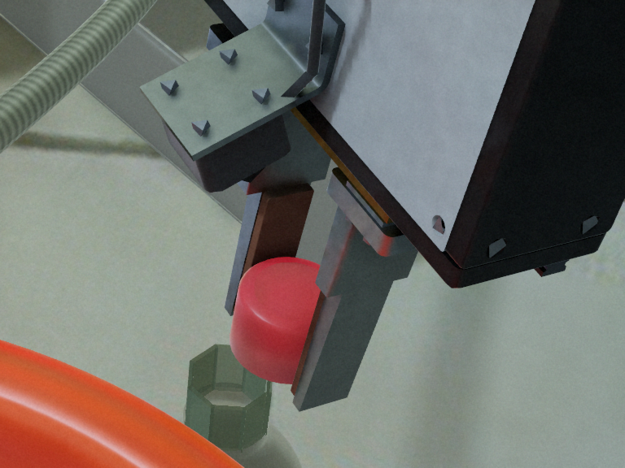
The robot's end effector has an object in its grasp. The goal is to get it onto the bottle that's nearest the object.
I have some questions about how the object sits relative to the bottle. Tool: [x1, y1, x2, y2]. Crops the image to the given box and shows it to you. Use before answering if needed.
[80, 128, 420, 468]
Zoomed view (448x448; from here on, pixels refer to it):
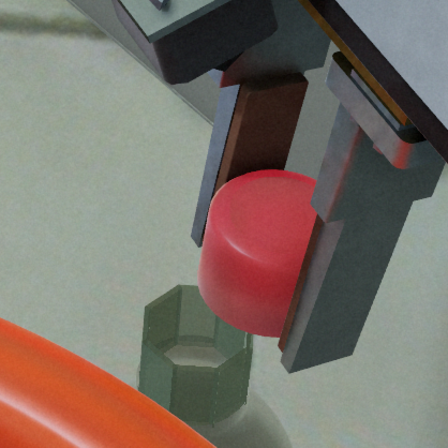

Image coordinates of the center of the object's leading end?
[267, 290]

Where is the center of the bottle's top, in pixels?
[198, 327]

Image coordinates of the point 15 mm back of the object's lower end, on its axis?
[278, 241]

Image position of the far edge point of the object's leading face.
[271, 241]

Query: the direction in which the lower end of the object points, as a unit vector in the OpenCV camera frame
[-0.16, 0.74, 0.65]

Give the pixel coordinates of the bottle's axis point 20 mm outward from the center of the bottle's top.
[204, 267]

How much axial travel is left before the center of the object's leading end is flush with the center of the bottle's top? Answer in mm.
9 mm

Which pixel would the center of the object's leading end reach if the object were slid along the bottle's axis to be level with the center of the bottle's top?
[263, 317]

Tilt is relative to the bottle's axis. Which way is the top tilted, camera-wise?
Away from the camera.

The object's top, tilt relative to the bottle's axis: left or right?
right

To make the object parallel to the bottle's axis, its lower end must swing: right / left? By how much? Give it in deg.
4° right

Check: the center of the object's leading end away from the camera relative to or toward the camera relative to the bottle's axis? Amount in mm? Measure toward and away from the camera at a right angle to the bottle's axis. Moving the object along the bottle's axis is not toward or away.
5 mm away

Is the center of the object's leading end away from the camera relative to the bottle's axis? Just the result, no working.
yes
